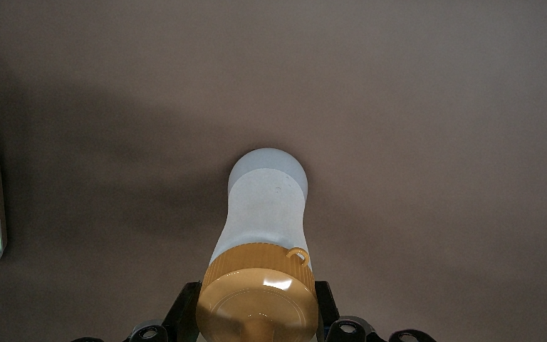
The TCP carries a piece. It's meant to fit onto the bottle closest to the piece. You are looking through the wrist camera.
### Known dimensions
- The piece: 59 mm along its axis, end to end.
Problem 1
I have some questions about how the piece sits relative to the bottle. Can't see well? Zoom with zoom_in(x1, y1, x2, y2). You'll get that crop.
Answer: zoom_in(170, 152, 360, 342)
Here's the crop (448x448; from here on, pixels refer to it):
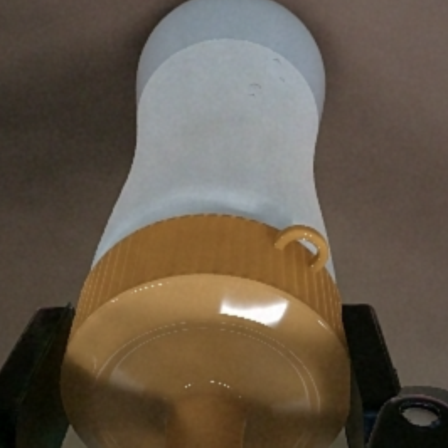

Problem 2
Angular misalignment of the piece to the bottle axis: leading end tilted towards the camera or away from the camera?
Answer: Towards

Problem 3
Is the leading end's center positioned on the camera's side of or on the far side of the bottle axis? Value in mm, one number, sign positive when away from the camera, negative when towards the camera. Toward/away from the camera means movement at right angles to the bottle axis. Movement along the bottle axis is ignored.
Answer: -0.1

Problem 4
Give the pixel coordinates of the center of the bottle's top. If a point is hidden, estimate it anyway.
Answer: [211, 310]

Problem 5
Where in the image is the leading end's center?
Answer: [210, 323]

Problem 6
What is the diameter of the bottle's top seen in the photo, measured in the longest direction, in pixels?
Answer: 242 px

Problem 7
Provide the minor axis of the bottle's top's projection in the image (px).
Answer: 202 px

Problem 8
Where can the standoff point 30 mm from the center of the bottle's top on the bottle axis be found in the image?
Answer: [201, 424]

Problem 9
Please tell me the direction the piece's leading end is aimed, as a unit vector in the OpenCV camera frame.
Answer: [0.00, -0.38, 0.93]

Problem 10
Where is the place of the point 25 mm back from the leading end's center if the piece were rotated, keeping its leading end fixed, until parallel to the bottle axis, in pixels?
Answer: [202, 420]

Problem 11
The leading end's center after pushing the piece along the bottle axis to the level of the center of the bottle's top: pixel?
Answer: [211, 310]

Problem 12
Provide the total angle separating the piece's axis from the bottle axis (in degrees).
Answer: 4°
